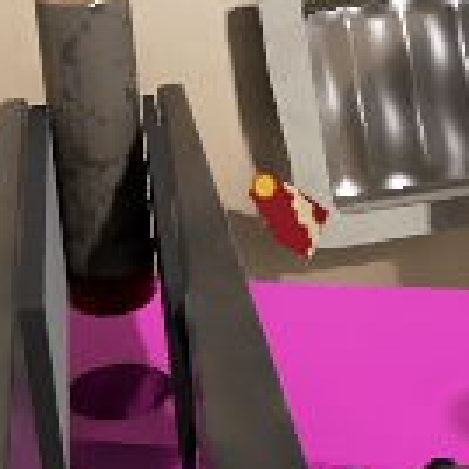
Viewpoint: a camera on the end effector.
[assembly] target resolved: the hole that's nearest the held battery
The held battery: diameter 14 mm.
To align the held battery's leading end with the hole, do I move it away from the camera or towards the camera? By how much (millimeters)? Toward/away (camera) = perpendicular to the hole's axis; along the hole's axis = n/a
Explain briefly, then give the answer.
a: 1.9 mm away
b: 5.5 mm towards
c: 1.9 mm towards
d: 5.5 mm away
Leading end at (113, 303), hole at (118, 391)
Gap along the axis ≈ 14.0 mm
Pushed straight in, it lands at (122, 384)
Its miss has a component of 6.2 px away from the camera
Scale that way ≈ 3.2 px/mm
Offset = 6.2 / 3.2 = 1.9 mm
Final answer: c

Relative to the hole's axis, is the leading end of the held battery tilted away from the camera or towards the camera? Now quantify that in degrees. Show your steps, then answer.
Leading end at (113, 303)
30 mm back along its center line: (94, 123)
If it were straight, that would be at (92, 121)
The difference has a component of 1.6 px towards the camera
At about 2.03 px/mm, that's 1.6 / 2.03 = 0.8 mm
Its rear end leans asin(0.8 / 30) = 2° that way, so its leading end points away from the camera
Final answer: Away, 2 deg

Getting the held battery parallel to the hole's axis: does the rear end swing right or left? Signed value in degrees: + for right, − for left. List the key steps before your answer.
Leading end at (113, 303)
30 mm back along its center line: (94, 123)
If it were straight, that would be at (92, 121)
The difference has a component of 2.1 px right
At about 6.68 px/mm, that's 2.1 / 6.68 = 0.3 mm
Its rear end leans asin(0.3 / 30) = 1° that way, so its leading end points left
Final answer: -1

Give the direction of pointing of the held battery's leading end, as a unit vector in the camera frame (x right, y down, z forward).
[0.08, 0.96, 0.27]

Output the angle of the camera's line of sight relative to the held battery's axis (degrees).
63 deg

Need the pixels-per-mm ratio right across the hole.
6.4
